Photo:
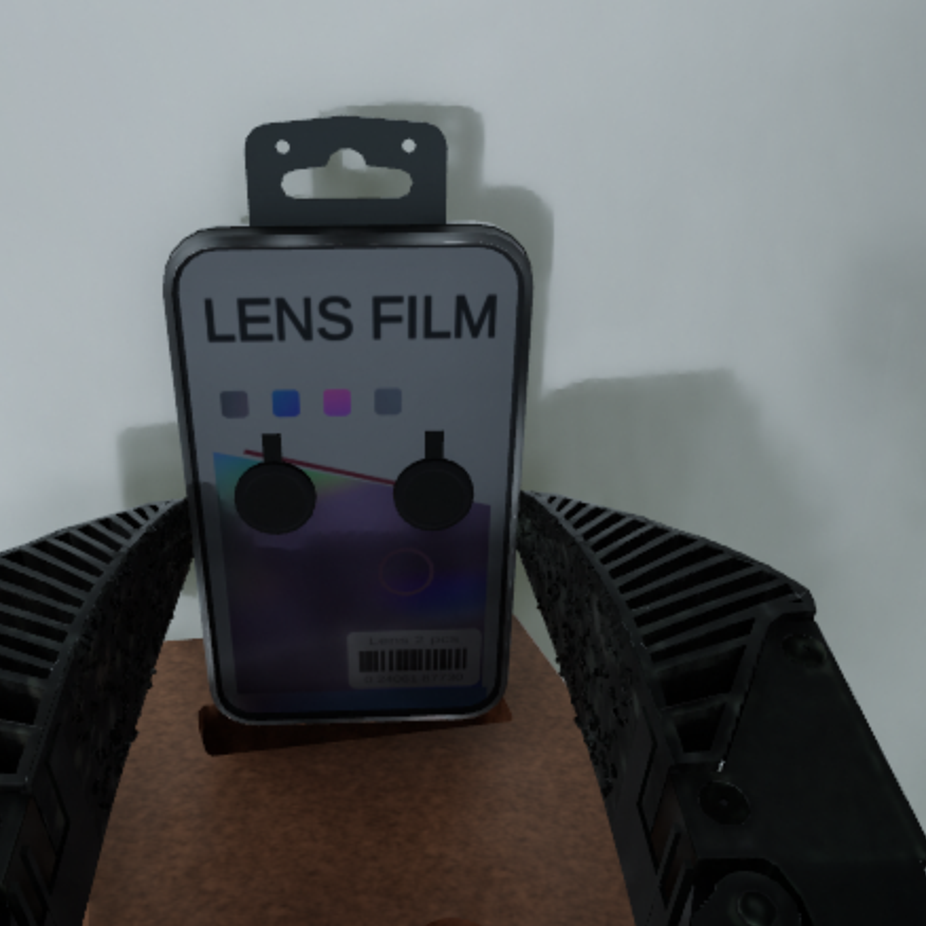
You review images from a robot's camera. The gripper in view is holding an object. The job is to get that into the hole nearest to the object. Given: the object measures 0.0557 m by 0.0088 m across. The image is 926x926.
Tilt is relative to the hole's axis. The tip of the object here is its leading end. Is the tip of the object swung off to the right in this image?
Yes.
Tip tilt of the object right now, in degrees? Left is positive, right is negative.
-6°
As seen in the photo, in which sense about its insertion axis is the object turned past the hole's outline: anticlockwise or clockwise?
clockwise
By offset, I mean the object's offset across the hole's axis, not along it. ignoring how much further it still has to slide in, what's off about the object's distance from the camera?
it's too close
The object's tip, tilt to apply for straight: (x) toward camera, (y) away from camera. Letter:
x
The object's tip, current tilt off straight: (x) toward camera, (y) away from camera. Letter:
y
